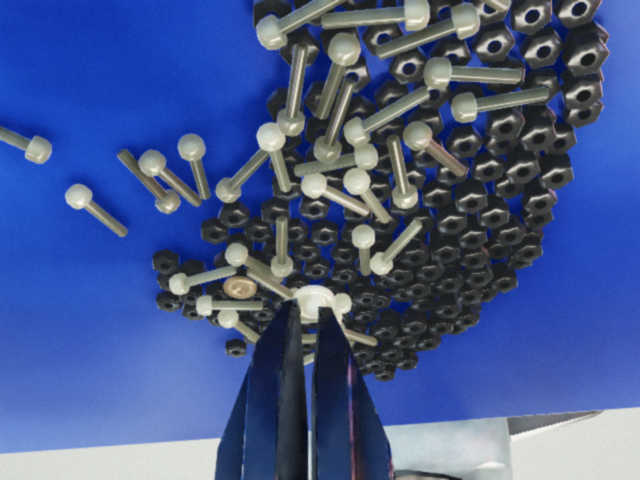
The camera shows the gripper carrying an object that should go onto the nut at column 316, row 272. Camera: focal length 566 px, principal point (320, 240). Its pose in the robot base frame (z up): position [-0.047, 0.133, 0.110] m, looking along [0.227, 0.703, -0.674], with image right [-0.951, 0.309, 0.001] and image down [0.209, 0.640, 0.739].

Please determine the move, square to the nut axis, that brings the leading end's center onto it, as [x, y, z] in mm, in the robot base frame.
[1.2, 5.3, 0.0]

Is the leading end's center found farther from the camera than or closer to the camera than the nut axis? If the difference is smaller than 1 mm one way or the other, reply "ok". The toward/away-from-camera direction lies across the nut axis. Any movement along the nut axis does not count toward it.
Closer

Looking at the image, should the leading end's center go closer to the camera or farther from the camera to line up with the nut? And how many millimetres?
Farther, 5.4 mm

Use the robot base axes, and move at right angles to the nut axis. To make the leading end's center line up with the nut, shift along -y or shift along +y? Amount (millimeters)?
+y, 5.3 mm

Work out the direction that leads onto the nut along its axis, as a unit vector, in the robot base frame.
[0.00, 0.00, -1.00]

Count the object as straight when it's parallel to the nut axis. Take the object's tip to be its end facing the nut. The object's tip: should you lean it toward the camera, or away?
toward

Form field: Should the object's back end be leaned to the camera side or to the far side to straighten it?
The back end should be leaned 8° to the far side.
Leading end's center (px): (314, 300)
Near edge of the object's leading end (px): (314, 284)
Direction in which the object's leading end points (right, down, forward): [0.03, -0.64, 0.77]
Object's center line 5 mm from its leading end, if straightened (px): (314, 315)
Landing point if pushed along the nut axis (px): (314, 260)
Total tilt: 8 deg
